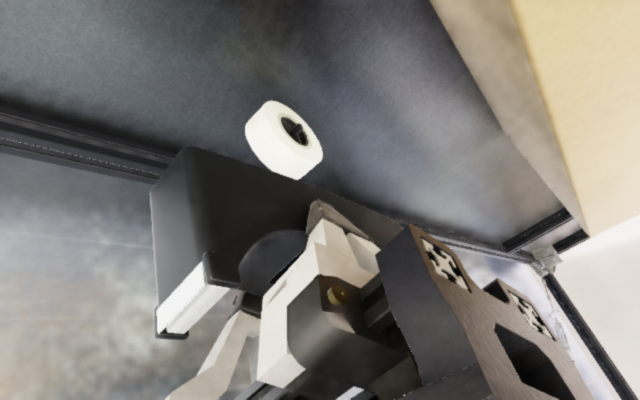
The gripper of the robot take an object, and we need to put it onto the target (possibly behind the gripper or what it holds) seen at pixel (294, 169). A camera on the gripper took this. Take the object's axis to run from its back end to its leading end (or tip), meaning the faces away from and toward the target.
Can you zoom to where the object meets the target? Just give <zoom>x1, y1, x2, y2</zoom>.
<zoom>130, 20, 500, 390</zoom>
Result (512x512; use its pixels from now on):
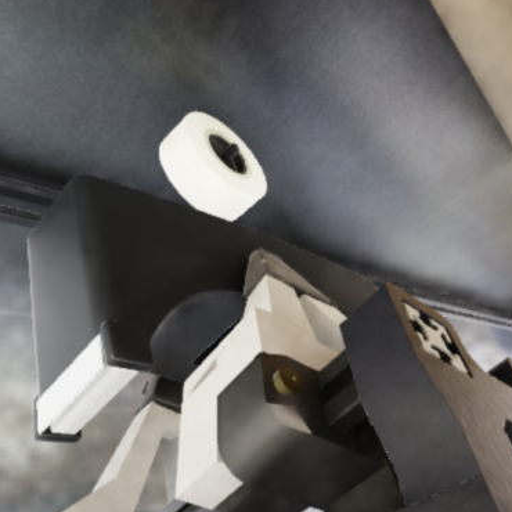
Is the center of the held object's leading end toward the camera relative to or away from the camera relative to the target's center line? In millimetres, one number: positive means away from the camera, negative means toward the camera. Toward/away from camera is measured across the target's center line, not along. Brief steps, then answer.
Leading end at (231, 277), target at (228, 206)
Gap along the axis ≈ 35.1 mm
Pushed straight on, it lands at (212, 211)
Its miss has a component of 0.9 px away from the camera
Scale that way ≈ 1.45 px/mm
Offset = 0.9 / 1.45 = 0.6 mm
Answer: 0.6
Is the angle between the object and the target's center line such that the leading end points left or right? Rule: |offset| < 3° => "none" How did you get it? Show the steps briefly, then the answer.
Leading end at (231, 277)
10 mm back along its center line: (238, 295)
If it were straight, that would be at (237, 298)
The difference has a component of 2.0 px right
At about 2.58 px/mm, that's 2.0 / 2.58 = 0.8 mm
Its back end leans asin(0.8 / 10) = 5° that way, so its leading end points left
Answer: Left
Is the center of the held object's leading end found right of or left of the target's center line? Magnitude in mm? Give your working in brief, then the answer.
Leading end at (231, 277), target at (228, 206)
Gap along the axis ≈ 35.1 mm
Pushed straight on, it lands at (212, 211)
Its miss has a component of 16.2 px left
Scale that way ≈ 2.28 px/mm
Offset = 16.2 / 2.28 = 7.1 mm
Answer: 7.1 mm left
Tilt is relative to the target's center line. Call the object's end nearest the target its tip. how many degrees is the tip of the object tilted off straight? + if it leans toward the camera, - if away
-7°
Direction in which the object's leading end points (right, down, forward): [-0.33, -0.69, 0.65]
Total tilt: 9°
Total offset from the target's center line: 7.2 mm
